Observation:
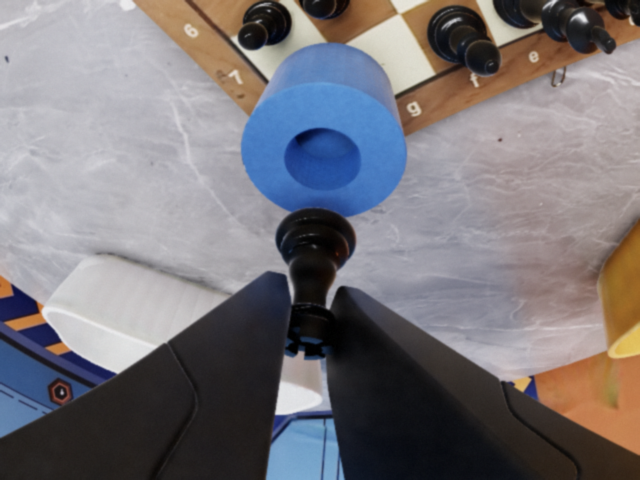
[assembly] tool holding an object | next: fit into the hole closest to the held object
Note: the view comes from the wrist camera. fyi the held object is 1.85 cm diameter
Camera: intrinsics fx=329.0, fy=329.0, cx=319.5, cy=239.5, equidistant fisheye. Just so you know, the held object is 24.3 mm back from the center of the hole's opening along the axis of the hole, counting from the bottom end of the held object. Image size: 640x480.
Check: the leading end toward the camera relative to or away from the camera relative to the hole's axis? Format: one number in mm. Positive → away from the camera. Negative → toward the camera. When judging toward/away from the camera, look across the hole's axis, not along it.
+3.3
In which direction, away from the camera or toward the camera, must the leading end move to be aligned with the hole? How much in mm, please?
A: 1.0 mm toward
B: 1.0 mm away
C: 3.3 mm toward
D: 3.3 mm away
C
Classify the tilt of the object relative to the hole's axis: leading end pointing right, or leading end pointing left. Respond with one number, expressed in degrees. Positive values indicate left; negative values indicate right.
+1
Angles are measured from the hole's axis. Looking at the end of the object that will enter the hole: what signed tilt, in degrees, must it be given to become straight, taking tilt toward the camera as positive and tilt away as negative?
3°
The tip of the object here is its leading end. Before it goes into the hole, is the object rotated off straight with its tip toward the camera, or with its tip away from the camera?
It's rotated with its tip away from the camera.
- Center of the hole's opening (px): (322, 161)
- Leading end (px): (316, 235)
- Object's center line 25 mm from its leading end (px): (306, 333)
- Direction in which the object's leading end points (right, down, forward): [0.07, -0.73, 0.68]
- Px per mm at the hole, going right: 3.6
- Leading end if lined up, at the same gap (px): (314, 225)
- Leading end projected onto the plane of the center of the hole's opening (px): (323, 171)
